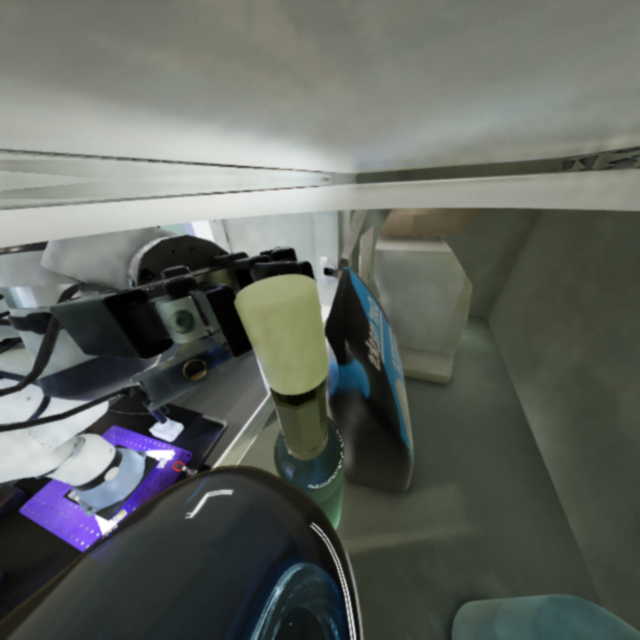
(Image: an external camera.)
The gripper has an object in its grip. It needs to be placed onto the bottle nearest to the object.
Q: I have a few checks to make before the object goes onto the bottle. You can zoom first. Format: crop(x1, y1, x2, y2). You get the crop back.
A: crop(170, 250, 400, 480)
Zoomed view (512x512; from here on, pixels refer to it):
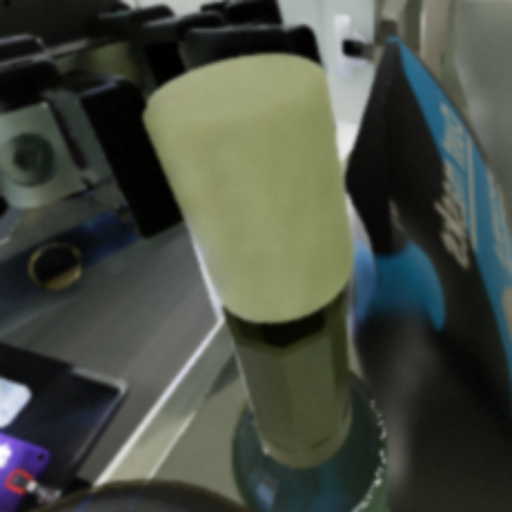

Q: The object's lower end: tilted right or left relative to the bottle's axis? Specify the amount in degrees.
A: right, 4°

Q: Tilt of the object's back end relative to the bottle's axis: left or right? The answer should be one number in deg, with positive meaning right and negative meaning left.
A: -4

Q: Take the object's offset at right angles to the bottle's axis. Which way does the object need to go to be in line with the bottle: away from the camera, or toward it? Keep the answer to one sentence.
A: It needs to go toward the camera.

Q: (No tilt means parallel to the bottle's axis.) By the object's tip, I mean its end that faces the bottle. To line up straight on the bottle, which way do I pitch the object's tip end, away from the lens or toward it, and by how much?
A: Away from the lens, 3°

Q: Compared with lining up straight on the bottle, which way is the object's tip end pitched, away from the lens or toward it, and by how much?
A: Toward the lens, 3°

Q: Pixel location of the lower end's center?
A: (285, 266)

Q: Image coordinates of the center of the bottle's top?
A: (283, 300)

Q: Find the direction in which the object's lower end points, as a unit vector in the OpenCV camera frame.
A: [0.13, 0.85, 0.52]

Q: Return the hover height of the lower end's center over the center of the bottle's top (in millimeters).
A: 3 mm

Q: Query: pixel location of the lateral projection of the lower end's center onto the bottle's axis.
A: (281, 288)

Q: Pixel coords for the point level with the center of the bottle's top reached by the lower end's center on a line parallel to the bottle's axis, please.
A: (287, 277)
